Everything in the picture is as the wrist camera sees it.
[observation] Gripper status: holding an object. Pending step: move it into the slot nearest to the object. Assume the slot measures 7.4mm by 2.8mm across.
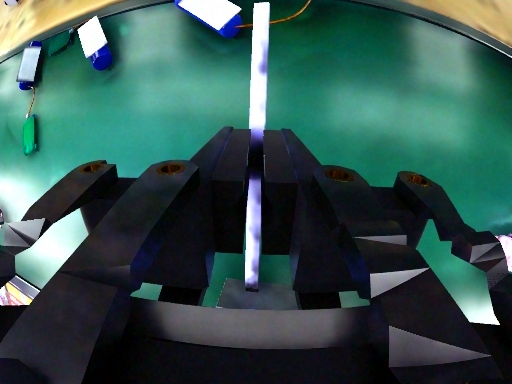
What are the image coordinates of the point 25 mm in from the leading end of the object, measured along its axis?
(252,246)
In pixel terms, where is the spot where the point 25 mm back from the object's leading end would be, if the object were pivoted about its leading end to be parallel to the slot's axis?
(252,248)
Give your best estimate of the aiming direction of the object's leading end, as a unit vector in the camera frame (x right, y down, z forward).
[-0.04, 0.95, 0.30]
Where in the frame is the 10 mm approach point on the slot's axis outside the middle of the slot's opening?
(252,276)
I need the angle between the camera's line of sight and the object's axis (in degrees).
51
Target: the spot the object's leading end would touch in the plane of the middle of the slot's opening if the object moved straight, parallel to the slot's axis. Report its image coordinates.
(251,289)
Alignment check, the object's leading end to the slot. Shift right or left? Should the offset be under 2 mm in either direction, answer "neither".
neither
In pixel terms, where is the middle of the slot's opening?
(251,290)
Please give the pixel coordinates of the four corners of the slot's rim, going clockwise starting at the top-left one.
(245,287), (258,289), (258,292), (244,290)
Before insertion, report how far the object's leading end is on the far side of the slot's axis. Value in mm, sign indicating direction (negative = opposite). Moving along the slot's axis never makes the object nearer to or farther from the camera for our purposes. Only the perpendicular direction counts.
0.3
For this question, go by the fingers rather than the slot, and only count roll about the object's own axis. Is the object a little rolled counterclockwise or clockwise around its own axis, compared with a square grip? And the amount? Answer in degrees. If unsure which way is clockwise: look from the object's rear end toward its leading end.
Hard to tell from this view: probably between 25 degrees clockwise and 4 degrees counterclockwise. A closer look or another angle would help.
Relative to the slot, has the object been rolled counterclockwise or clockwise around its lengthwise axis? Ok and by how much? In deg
Hard to tell from this view: probably between 12 degrees clockwise and 17 degrees counterclockwise. A closer look or another angle would help.
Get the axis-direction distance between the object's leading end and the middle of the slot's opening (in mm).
2.7
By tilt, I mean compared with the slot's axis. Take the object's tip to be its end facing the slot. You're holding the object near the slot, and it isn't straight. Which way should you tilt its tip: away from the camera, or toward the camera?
away
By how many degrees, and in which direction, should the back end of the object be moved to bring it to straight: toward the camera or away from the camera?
4°, toward the camera
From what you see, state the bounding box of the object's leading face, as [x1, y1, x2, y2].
[245, 284, 257, 288]
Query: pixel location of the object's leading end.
(251,286)
